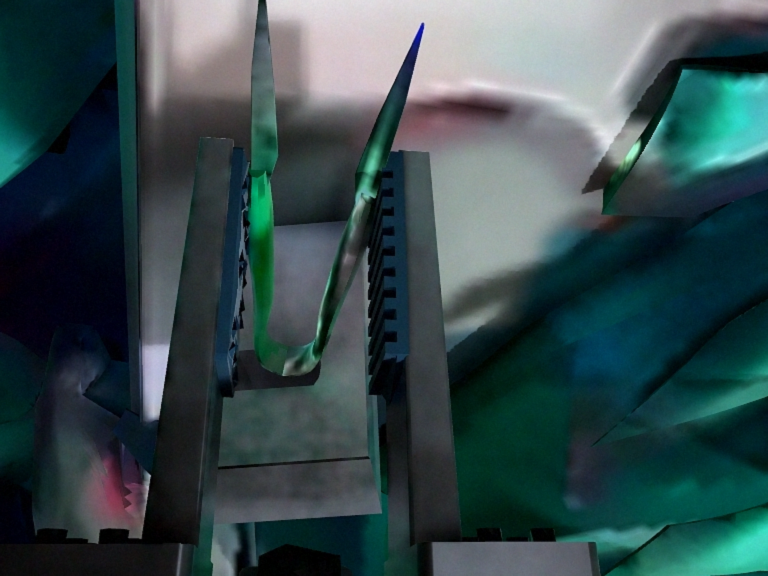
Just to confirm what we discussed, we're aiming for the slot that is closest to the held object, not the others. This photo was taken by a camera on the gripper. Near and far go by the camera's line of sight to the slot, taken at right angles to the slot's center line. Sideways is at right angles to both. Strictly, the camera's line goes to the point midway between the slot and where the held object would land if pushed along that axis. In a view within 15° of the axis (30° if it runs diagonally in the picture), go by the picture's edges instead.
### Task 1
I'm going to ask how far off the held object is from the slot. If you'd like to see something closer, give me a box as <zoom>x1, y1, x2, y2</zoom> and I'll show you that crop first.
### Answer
<zoom>120, 170, 440, 490</zoom>
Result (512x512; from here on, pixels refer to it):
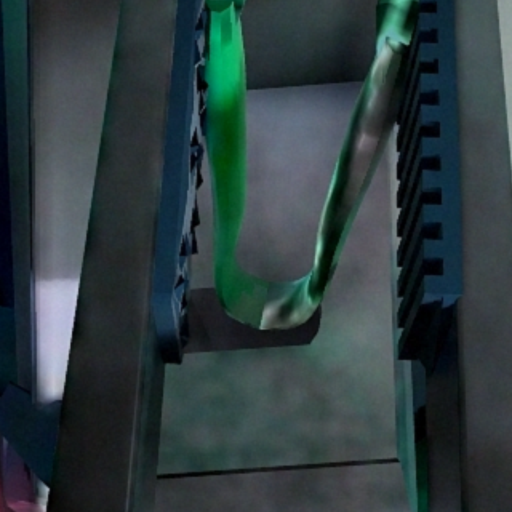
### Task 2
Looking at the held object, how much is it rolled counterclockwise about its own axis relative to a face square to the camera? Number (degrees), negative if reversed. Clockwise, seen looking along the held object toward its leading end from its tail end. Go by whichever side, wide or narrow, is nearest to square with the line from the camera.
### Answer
-1.8
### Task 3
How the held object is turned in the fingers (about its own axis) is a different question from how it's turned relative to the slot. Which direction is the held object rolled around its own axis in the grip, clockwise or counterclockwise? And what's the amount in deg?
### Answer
clockwise, 7.4°
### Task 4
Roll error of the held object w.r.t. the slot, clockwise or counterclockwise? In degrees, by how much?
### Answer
clockwise, 7.9°
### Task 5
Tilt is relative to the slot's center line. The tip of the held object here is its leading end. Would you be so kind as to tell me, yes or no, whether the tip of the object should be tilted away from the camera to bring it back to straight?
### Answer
No
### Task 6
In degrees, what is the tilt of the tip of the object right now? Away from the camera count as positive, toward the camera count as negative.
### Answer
+6.1°
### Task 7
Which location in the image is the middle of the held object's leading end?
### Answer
(265, 309)
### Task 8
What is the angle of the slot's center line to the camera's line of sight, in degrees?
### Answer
31.3°
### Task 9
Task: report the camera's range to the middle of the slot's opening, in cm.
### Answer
20.8 cm
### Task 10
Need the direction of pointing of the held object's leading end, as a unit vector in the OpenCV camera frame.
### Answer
[-0.18, 0.56, 0.81]
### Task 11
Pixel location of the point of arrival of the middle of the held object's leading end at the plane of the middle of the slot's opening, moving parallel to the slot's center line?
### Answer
(267, 315)
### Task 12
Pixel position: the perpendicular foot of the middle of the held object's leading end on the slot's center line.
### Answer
(245, 309)
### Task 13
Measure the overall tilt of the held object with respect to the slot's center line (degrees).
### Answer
14.4°
